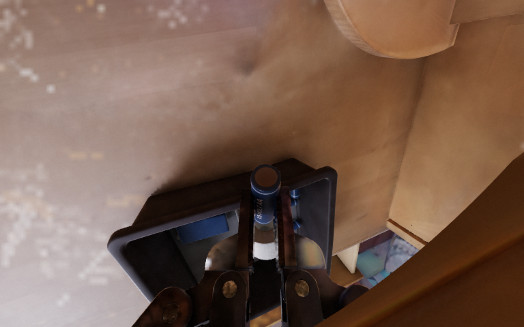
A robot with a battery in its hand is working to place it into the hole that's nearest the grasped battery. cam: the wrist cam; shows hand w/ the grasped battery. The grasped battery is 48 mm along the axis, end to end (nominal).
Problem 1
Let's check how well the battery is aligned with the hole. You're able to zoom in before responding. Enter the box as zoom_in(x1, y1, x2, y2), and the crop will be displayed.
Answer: zoom_in(210, 160, 320, 270)
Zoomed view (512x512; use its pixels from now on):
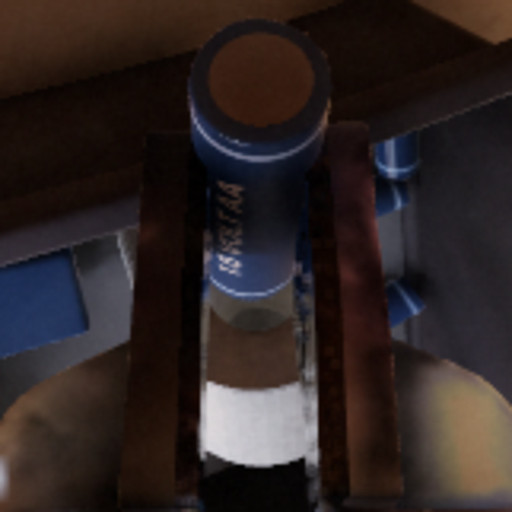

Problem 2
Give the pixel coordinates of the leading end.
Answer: (248, 252)

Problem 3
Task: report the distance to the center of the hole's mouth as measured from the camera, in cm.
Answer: 14.3 cm

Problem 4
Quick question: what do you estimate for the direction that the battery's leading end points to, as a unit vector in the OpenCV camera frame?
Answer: [-0.01, 0.59, 0.81]

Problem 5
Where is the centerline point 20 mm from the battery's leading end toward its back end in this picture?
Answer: (250, 192)

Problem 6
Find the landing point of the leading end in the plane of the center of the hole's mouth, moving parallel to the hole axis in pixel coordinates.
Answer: (252, 299)

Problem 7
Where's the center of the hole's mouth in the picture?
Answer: (254, 282)

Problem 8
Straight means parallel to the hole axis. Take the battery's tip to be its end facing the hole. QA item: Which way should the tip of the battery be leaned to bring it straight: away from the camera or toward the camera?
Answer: The tip should be leaned 10.8° toward the camera.

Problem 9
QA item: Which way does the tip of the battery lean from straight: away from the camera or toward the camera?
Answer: The tip leans 10.8° away from the camera.

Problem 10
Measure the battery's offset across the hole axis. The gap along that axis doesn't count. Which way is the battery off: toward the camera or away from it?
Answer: Toward the camera, 2.9 mm.

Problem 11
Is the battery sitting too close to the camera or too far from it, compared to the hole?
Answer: Too close
